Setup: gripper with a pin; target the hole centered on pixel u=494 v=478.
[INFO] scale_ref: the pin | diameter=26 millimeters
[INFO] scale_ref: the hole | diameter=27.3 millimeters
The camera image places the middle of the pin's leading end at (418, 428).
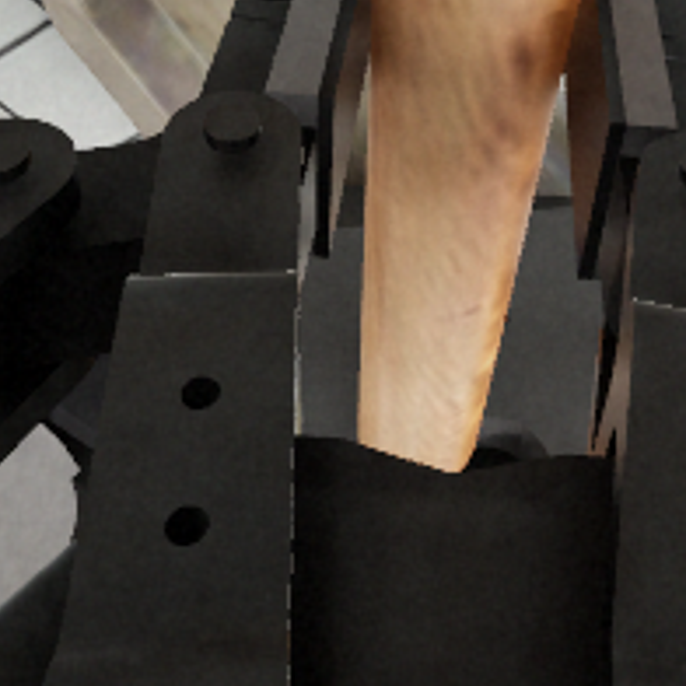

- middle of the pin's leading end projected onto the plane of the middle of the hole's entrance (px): (413, 450)
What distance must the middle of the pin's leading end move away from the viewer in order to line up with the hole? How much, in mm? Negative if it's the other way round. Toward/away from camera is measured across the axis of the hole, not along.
-0.8
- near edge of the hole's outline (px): (479, 541)
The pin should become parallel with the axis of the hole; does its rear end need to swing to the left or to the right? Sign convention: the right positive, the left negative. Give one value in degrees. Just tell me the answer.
1
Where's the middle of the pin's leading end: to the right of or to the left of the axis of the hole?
left
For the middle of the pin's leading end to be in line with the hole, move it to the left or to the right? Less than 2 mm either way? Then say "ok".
right
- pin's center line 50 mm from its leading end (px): (430, 332)
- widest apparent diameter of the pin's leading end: 121 px
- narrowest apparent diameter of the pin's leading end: 118 px
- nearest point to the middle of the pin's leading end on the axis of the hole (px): (502, 457)
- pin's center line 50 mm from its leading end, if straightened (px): (436, 331)
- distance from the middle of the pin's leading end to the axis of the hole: 19.5 mm
